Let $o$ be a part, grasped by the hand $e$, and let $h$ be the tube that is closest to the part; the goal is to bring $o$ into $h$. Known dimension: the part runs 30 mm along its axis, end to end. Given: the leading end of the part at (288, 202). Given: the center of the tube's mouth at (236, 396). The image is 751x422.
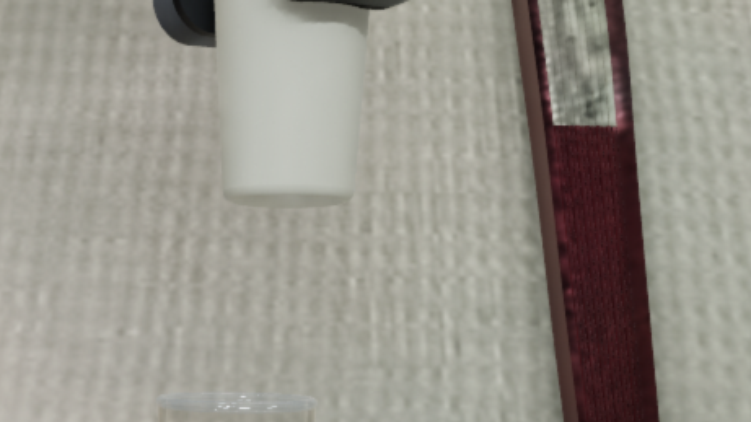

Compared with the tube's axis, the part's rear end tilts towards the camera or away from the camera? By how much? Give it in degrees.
0°
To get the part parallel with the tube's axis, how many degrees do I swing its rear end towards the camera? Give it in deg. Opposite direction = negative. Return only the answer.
0
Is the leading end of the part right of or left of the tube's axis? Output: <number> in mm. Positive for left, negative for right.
-5.9
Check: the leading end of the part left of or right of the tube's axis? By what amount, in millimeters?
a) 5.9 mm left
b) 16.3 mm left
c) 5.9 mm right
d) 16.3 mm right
c
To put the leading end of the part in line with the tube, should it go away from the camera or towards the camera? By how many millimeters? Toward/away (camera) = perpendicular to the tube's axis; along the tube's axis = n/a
Hard to tell from this view: probably between 15.0 mm towards and 2.0 mm towards. A closer look or another angle would help.
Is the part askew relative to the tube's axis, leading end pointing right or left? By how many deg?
0°
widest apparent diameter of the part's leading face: 131 px
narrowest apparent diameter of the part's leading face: 14 px
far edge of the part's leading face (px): (286, 209)
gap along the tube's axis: 23.8 mm
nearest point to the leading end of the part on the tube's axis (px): (240, 198)
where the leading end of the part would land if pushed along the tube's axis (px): (282, 395)
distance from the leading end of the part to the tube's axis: 7.3 mm
